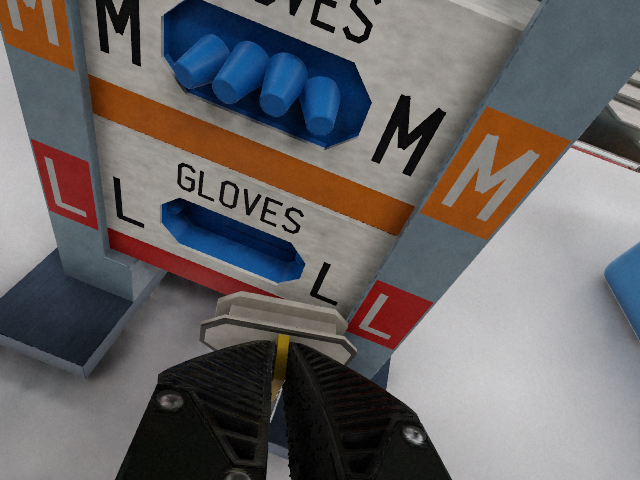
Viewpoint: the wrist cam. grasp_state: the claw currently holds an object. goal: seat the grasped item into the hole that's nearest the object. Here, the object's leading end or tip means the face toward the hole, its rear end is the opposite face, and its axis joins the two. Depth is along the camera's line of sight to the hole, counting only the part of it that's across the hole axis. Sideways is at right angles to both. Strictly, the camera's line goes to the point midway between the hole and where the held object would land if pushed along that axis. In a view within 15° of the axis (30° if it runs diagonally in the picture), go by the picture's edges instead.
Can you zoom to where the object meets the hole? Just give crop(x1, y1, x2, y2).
crop(150, 90, 540, 480)
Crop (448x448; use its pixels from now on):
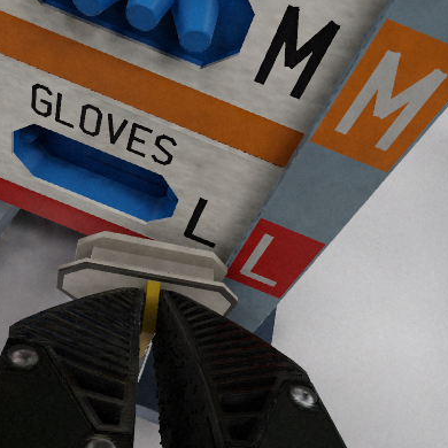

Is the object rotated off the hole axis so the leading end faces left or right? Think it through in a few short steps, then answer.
Leading end at (152, 261)
20 mm back along its center line: (145, 317)
If it were straight, that would be at (131, 312)
The difference has a component of 14.9 px right
At about 3.25 px/mm, that's 14.9 / 3.25 = 4.6 mm
Its rear end leans asin(4.6 / 20) = 13° that way, so its leading end points left
=> left

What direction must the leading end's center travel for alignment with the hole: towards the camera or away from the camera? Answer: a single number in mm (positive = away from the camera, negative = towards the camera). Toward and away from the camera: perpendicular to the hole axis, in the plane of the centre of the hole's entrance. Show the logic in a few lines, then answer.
Leading end at (152, 261), hole at (92, 176)
Gap along the axis ≈ 11.1 mm
Pushed straight in, it lands at (161, 236)
Its miss has a component of 23.0 px away from the camera
Scale that way ≈ 1.86 px/mm
Offset = 23.0 / 1.86 = 12.4 mm
=> -12.4

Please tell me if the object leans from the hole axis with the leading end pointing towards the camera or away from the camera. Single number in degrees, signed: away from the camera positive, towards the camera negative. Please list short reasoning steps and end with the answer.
Leading end at (152, 261)
20 mm back along its center line: (145, 317)
If it were straight, that would be at (131, 312)
The difference has a component of 0.2 px away from the camera
At about 1.66 px/mm, that's 0.2 / 1.66 = 0.1 mm
Its rear end leans asin(0.1 / 20) = 0° that way
=> 0
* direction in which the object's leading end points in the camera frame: [0.04, -0.73, 0.68]
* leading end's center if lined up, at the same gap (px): (78, 199)
